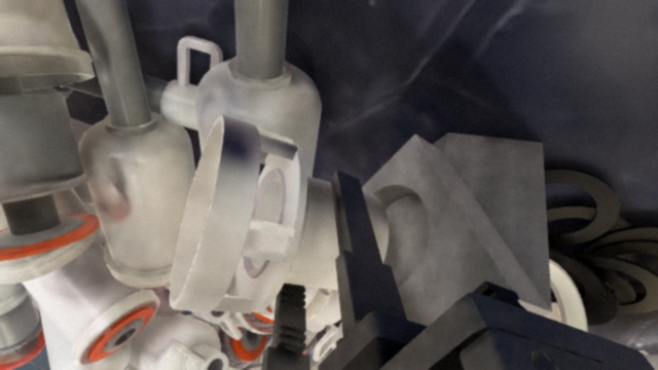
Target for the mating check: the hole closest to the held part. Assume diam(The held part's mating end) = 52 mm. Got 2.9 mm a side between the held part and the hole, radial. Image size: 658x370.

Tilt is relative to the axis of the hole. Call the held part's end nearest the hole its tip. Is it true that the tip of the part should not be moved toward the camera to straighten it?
Yes
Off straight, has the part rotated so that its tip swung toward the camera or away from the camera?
Toward the camera
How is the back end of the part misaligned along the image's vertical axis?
Tilted down
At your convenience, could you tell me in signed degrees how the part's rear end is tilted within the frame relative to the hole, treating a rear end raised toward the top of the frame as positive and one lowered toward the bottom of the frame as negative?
-7°
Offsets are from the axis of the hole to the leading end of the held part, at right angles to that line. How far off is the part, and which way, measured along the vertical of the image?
7 mm toward the bottom
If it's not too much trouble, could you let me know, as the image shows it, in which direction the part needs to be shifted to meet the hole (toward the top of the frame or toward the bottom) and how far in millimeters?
Toward the top of the frame, 7 mm
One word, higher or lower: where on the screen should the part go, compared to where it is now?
higher
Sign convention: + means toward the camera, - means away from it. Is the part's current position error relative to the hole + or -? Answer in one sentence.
The error is -.
